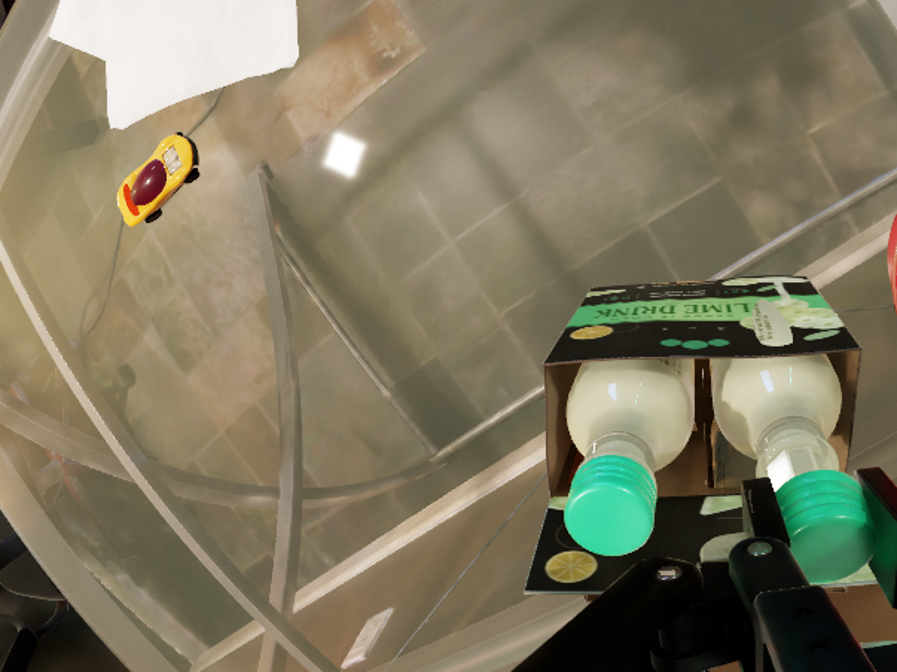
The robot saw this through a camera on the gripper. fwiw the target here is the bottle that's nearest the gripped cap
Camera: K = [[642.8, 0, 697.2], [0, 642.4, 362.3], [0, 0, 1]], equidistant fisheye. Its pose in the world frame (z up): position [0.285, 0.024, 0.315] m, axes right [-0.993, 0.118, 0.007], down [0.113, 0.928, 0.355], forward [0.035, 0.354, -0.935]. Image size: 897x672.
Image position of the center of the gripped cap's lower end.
(815, 504)
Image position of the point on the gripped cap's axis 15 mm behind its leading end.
(826, 546)
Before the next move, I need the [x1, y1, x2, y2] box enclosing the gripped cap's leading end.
[767, 467, 863, 537]
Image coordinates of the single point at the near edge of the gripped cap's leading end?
(805, 470)
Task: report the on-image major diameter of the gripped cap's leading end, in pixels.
98 px
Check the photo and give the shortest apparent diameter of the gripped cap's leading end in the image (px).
67 px
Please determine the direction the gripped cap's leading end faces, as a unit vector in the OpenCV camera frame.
[-0.04, -0.53, 0.85]
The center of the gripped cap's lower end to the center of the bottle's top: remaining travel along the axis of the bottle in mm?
11 mm
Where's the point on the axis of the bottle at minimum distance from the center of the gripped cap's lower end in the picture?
(812, 523)
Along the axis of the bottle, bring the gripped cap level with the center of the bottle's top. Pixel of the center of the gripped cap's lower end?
(808, 481)
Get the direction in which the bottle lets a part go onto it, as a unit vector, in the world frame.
[0.00, 0.00, -1.00]
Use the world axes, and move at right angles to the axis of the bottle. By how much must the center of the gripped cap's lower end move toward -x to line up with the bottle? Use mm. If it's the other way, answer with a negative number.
-1
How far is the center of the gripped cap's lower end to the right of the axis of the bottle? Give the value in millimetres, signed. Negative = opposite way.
2
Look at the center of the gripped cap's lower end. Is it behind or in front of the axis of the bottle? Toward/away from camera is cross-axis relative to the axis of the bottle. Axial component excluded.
in front
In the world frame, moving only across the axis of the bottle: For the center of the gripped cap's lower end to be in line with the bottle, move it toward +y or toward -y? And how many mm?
+y, 6 mm
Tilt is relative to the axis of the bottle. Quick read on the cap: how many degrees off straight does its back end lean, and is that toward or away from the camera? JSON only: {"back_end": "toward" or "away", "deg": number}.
{"back_end": "away", "deg": 11}
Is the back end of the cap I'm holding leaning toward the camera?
No.
